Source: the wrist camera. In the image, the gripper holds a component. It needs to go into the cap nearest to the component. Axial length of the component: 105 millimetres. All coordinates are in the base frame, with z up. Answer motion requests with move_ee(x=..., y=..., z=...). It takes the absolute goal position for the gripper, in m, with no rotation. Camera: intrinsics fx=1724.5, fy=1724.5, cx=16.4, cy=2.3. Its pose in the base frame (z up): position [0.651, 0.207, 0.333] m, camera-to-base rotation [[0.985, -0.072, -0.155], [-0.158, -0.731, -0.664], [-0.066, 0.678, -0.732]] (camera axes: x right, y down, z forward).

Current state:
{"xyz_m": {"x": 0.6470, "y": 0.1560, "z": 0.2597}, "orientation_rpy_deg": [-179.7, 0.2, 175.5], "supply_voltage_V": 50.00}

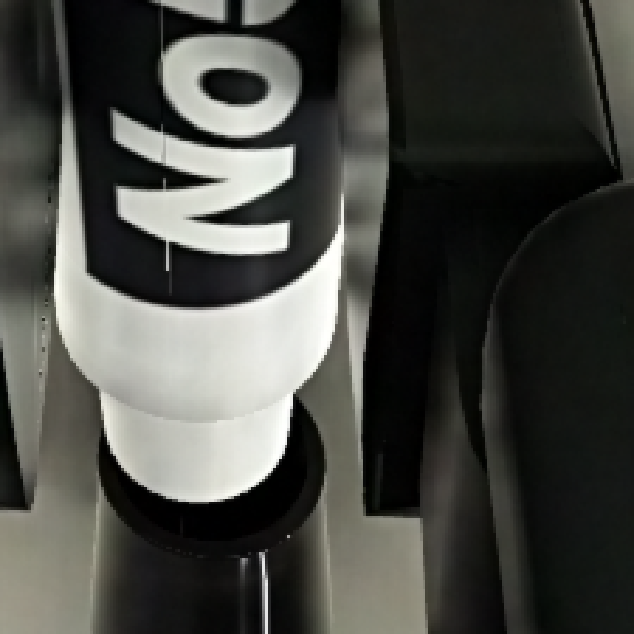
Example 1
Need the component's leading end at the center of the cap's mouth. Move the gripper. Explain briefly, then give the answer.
Now at {"x": 0.6470, "y": 0.1560, "z": 0.2597}
Move by {"x": 0.0004, "y": -0.0063, "z": -0.0016}
x: 0.6470 + 0.0004 = 0.6474
y: 0.1560 - 0.0063 = 0.1497
z: 0.2597 - 0.0016 = 0.2581
Final answer: move_ee(x=0.6474, y=0.1497, z=0.2581)
